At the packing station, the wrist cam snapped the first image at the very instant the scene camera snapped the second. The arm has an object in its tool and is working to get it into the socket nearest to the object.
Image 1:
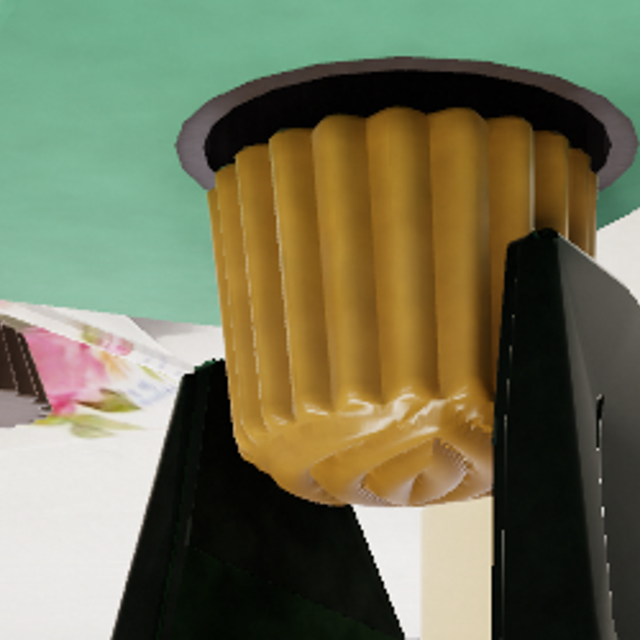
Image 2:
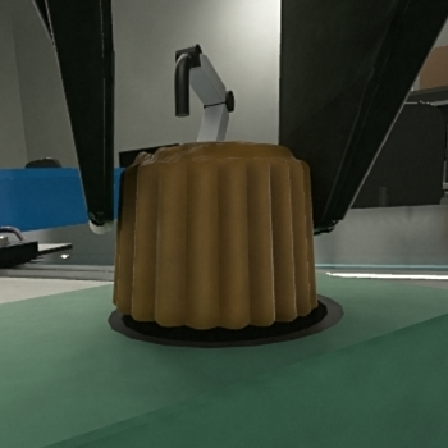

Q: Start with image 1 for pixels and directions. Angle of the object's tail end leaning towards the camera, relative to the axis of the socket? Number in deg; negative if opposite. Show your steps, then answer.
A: If it were straight, the object would be seen about 70° from end-on
It's seen about 69° from end-on
Its tail end leans 70 - 69 = 1° closer to the camera, so its leading end points farther from the camera
Answer: 1

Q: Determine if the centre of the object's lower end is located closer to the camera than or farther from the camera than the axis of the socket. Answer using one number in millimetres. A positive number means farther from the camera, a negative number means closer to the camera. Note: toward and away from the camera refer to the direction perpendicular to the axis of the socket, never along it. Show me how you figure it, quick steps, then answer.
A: Image 1: leading end at (403, 187), socket at (408, 155)
Image 2: leading end at (212, 301), socket at (220, 309)
Let g be the gap along the axis, d the offset away from image 1's camera, and s the offset to the right in image 1
s ≈ -0.4 mm
In image 1 it looks 2.3 mm out along the axis: 0.93 g + 0.36 d = 2.3
In image 2 it looks 1.2 mm out along the axis: 0.97 g - 0.23 d - 0.1 s = 1.2
Solving: g = 1.7 mm, d = 2.0 mm
Answer: 2.0

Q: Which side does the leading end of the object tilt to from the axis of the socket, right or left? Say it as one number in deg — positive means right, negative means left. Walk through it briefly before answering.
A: Leading end at (403, 187)
20 mm back along its center line: (415, 457)
If it were straight, that would be at (403, 459)
The difference has a component of 11.8 px right
At about 14.51 px/mm, that's 11.8 / 14.51 = 0.8 mm
Its tail end leans asin(0.8 / 20) = 2° that way, so its leading end points left
Answer: -2

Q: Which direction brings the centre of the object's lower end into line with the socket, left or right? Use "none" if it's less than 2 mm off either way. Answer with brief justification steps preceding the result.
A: Leading end at (403, 187), socket at (408, 155)
Gap along the axis ≈ 1.7 mm
Pushed straight in, it lands at (403, 166)
Its miss has a component of 5.2 px left
Scale that way ≈ 13.8 px/mm
Offset = 5.2 / 13.8 = 0.4 mm
Answer: none
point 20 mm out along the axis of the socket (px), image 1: (409, 428)
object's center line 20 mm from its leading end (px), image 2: (212, 160)
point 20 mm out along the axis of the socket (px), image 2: (215, 173)
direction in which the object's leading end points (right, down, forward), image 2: [0.03, 0.98, 0.18]
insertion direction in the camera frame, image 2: [0.08, 0.98, 0.18]
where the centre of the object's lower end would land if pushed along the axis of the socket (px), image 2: (212, 312)

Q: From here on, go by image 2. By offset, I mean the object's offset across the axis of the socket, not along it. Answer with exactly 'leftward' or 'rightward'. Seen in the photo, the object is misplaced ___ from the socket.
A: leftward

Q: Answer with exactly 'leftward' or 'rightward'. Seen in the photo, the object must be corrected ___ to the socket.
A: rightward

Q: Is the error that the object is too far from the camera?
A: No

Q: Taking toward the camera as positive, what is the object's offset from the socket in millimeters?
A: 1.8 mm
